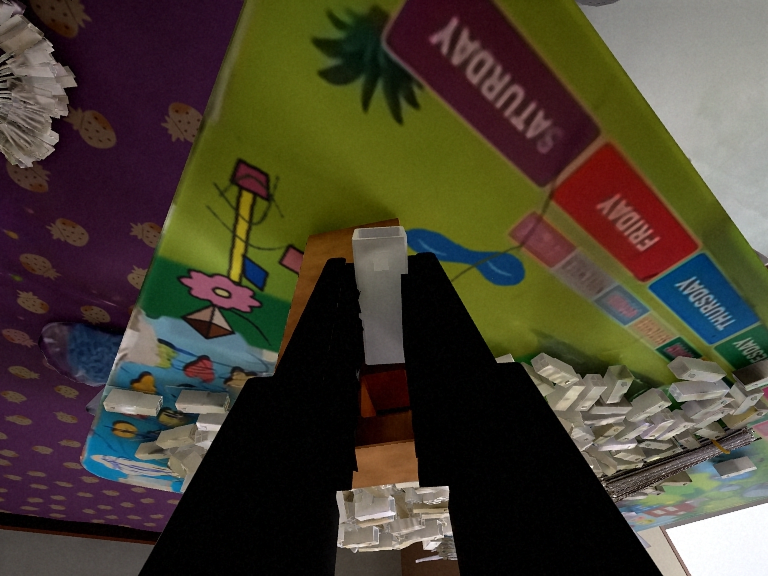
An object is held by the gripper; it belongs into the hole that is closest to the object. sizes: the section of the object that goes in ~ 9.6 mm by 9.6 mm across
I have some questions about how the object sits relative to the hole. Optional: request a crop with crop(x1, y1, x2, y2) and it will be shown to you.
crop(200, 170, 530, 500)
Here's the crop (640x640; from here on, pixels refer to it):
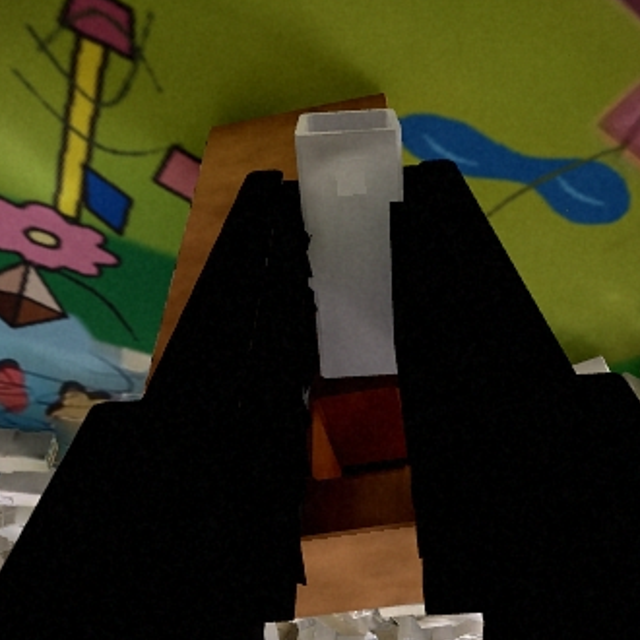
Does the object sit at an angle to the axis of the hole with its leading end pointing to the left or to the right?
Left
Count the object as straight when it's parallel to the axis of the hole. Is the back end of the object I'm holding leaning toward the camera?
No.
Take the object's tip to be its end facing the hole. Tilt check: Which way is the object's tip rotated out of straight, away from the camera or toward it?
The tip is rotated 16° toward the camera.
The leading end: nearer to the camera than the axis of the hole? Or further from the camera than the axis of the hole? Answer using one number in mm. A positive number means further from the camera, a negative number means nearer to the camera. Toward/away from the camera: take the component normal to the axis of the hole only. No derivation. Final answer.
5.2
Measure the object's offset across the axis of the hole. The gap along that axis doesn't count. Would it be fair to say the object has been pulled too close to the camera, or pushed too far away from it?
pushed
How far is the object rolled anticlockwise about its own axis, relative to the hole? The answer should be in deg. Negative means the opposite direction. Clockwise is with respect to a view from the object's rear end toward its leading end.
1
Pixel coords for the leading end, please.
(361, 352)
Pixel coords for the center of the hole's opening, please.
(358, 430)
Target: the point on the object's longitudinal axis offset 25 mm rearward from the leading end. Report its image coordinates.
(347, 131)
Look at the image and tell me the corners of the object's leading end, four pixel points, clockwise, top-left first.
(323, 334), (397, 329), (404, 373), (321, 378)
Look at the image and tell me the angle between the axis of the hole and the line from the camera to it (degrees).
34°
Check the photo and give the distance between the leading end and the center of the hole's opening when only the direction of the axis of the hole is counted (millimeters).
6.1 mm
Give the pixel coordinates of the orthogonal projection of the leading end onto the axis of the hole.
(346, 398)
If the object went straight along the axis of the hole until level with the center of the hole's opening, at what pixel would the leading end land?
(371, 385)
